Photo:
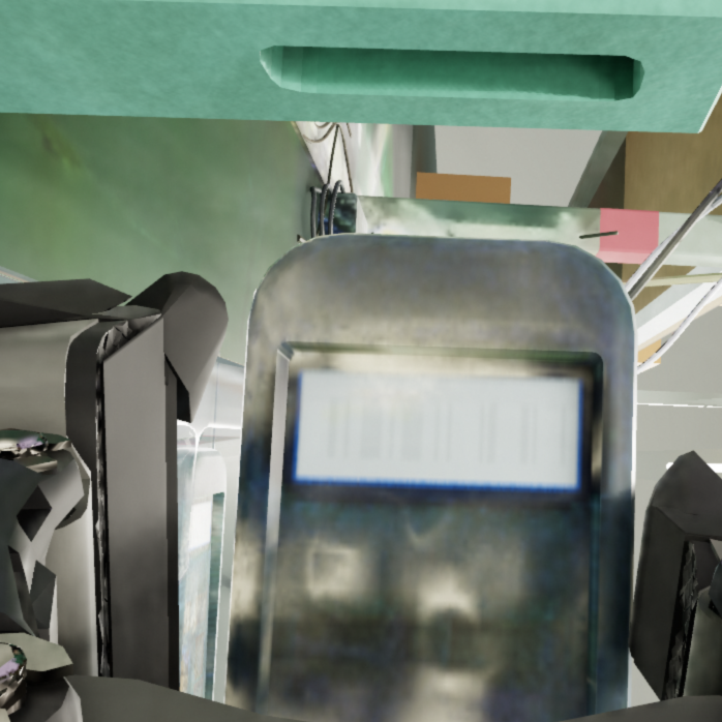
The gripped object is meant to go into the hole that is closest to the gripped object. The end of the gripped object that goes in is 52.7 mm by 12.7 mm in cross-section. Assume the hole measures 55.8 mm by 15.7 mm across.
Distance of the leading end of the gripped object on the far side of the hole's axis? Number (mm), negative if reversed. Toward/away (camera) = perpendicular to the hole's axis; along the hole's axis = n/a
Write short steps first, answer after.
Leading end at (447, 240), hole at (453, 75)
Gap along the axis ≈ 25.9 mm
Pushed straight in, it lands at (455, 64)
Its miss has a component of 11.3 px to the near side
Scale that way ≈ 3.02 px/mm
Offset = 11.3 / 3.02 = 3.7 mm
Final answer: -3.7
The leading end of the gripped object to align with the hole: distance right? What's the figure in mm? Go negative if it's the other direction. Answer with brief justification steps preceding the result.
Leading end at (447, 240), hole at (453, 75)
Gap along the axis ≈ 25.9 mm
Pushed straight in, it lands at (455, 64)
Its miss has a component of 2.0 px right
Scale that way ≈ 6.89 px/mm
Offset = 2.0 / 6.89 = 0.3 mm
Final answer: -0.3
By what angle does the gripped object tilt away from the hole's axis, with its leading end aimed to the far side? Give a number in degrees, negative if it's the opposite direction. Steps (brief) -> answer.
If it were straight, the gripped object would be seen about 75° from end-on
It's seen about 75° from end-on
Its back end leans 75 - 75 = 0°
Final answer: 0
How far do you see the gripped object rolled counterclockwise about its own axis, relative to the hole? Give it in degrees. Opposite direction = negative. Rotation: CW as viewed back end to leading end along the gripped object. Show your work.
Across its leading end, its midline runs from (308, 235) to (586, 245)
Matched to the hole, that would run from (309, 236) to (586, 244)
So it's rolled about 2° clockwise
Final answer: -2
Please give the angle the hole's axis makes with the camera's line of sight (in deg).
66°
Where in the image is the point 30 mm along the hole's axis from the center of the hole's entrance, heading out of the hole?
(444, 274)
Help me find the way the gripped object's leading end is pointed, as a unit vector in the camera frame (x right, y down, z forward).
[0.03, -0.99, 0.11]
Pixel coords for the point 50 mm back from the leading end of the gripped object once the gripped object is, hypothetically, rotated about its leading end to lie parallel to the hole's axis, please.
(431, 602)
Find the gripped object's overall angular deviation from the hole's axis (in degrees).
0°
